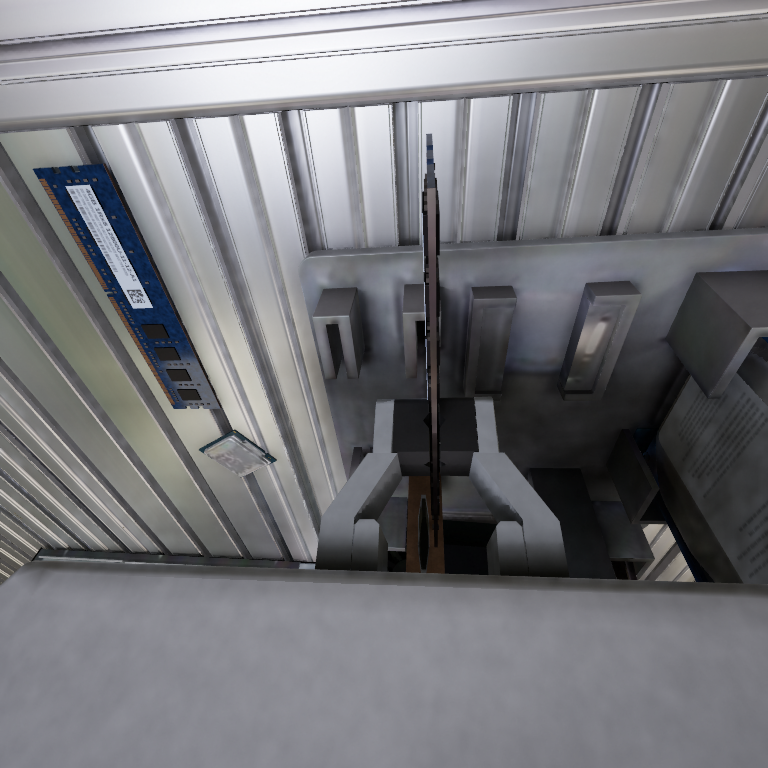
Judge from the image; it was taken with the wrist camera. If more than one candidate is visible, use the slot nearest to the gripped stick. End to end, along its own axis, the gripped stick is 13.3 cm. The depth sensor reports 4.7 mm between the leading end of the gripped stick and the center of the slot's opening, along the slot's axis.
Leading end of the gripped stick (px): (435, 511)
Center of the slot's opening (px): (423, 531)
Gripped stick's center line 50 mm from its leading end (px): (434, 436)
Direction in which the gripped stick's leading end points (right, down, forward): [0.09, 0.70, 0.71]
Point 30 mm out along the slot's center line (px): (422, 489)
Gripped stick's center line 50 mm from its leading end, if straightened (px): (435, 429)
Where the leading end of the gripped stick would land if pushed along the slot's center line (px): (435, 517)
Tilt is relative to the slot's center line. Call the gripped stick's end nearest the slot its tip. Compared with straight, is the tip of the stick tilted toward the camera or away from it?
The tip is tilted 3.5° away from the camera.
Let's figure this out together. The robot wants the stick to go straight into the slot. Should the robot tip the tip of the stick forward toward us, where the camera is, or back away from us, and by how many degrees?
Forward toward us, 3.5 degrees.
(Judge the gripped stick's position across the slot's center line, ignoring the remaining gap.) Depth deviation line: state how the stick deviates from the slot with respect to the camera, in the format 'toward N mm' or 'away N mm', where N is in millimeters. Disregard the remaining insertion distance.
away 7 mm
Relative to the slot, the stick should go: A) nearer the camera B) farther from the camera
A
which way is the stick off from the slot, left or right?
right
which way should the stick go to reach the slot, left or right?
left
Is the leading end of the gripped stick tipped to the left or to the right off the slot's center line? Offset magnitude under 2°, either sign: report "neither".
neither
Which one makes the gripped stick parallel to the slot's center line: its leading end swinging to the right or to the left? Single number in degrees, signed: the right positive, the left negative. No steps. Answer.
-0.6
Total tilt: 3.5°
